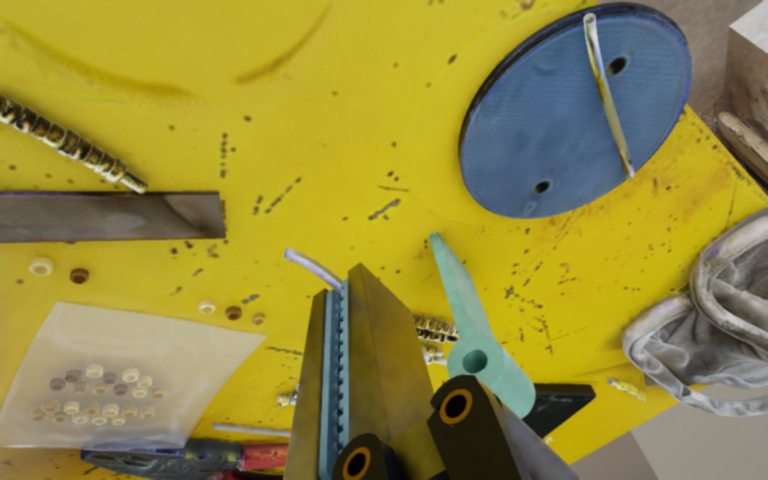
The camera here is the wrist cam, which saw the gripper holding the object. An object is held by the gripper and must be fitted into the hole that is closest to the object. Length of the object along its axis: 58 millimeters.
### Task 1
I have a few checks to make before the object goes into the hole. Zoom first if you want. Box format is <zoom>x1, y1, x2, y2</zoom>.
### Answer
<zoom>410, 310, 530, 430</zoom>
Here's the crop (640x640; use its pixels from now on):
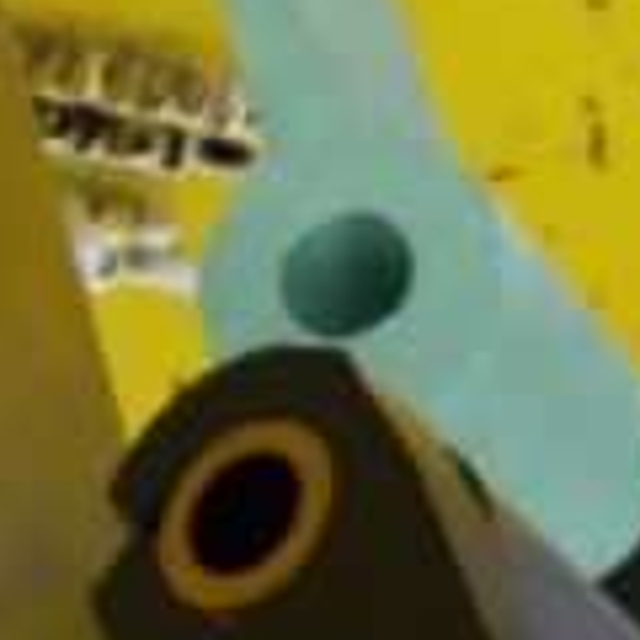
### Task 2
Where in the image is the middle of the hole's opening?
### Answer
(346, 274)
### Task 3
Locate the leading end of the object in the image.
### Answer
(92, 264)
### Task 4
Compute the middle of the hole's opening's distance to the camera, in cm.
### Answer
19.9 cm
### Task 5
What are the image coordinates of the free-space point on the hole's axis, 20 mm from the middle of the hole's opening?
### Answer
(232, 162)
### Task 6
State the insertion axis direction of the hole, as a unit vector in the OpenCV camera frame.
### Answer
[0.46, 0.50, 0.73]
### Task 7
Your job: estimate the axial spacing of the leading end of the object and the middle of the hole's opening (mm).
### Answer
25.0 mm
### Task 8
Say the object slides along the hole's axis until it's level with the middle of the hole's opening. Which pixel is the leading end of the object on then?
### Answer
(249, 396)
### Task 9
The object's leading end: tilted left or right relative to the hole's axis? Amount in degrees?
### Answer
Unclear from this view: somewhere between 17 degrees left and 21 degrees right. I'd look again from closer, or from another side.
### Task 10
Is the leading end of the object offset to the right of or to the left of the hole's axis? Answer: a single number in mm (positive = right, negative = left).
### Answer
-7.2
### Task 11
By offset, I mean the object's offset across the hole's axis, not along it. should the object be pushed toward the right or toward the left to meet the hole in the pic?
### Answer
toward the right
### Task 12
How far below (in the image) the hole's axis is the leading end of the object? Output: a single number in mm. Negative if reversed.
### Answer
+6.9
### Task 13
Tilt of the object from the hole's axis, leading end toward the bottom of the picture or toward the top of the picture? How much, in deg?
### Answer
Can't tell exactly from this view: probably between 1 degree down and 39 degrees down. I'd look again from closer, or from another side.
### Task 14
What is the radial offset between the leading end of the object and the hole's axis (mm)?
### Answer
10.0 mm
